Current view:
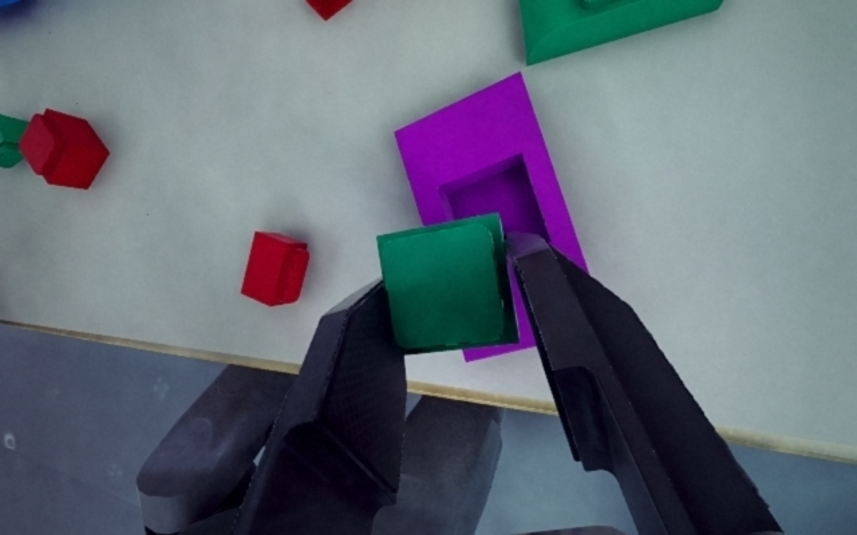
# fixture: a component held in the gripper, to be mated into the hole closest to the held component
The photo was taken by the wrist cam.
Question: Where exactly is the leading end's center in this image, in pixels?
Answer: (456, 282)
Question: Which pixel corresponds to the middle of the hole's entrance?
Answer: (491, 212)
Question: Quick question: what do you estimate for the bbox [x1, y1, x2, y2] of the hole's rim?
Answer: [436, 152, 552, 269]
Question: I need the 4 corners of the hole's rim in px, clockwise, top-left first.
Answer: (436, 187), (522, 152), (552, 241), (463, 269)
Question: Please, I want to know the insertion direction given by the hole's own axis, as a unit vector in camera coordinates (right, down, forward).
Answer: [0.31, -0.04, 0.95]
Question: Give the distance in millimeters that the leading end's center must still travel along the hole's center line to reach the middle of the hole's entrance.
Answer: Can't tell exactly when looking along the axis: probably 14 to 28 mm. A look from the side would help.
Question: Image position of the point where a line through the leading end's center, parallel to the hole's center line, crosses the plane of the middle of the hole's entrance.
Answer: (472, 277)
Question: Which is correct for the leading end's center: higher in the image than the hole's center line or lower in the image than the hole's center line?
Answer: Lower
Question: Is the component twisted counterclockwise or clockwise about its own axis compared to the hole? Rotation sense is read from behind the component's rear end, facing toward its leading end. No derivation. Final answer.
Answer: Clockwise
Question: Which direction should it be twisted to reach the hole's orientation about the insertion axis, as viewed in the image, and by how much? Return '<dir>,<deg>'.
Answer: counterclockwise,8
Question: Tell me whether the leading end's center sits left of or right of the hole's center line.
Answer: Left
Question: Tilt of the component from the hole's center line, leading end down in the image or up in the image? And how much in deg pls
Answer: 1° down
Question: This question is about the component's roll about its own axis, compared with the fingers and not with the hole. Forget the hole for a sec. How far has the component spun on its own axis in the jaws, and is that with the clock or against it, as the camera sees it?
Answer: 8 degrees with the clock
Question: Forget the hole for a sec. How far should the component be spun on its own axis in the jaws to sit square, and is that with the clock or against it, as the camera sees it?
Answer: 8 degrees against the clock
